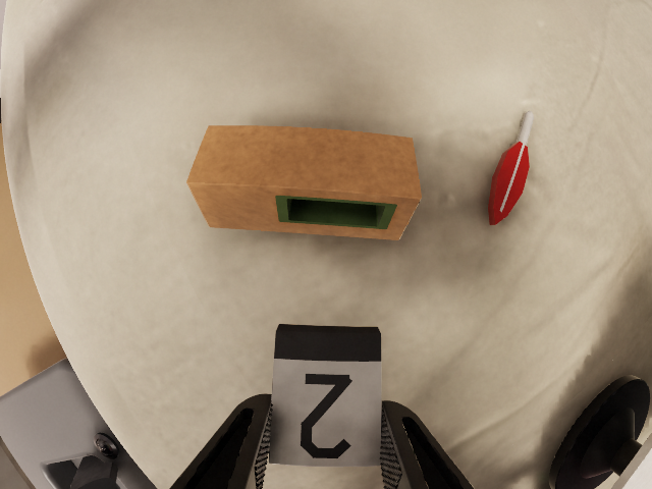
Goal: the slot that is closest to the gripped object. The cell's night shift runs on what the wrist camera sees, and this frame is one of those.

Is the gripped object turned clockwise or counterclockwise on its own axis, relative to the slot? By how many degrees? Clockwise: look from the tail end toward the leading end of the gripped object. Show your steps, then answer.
Across its leading end, its midline runs from (278, 326) to (377, 329)
Matched to the slot, that would run from (278, 325) to (377, 329)
So it's rolled about 1° counterclockwise
So: counterclockwise, 1°
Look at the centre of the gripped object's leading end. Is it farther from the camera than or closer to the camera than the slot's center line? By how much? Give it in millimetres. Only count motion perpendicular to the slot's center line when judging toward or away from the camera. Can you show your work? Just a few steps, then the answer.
Leading end at (328, 328), slot at (335, 213)
Gap along the axis ≈ 39.2 mm
Pushed straight in, it lands at (334, 201)
Its miss has a component of 11.8 px closer to the camera
Scale that way ≈ 1.74 px/mm
Offset = 11.8 / 1.74 = 6.8 mm
So: closer, 6.8 mm
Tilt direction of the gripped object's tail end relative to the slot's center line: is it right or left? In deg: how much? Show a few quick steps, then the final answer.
Leading end at (328, 328)
30 mm back along its center line: (325, 444)
If it were straight, that would be at (322, 444)
The difference has a component of 3.2 px right
At about 4.15 px/mm, that's 3.2 / 4.15 = 0.8 mm
Its tail end leans asin(0.8 / 30) = 2° that way, so its leading end points left
So: right, 2°
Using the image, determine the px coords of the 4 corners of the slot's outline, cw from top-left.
(286, 198), (385, 206), (377, 226), (288, 220)
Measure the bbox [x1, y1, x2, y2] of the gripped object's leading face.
[276, 322, 380, 332]
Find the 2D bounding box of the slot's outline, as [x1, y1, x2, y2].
[286, 198, 385, 226]
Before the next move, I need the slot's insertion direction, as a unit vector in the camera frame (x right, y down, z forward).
[0.05, -0.89, 0.45]
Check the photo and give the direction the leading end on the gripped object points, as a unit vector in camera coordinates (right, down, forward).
[0.03, -0.89, 0.46]
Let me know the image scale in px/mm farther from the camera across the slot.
1.6
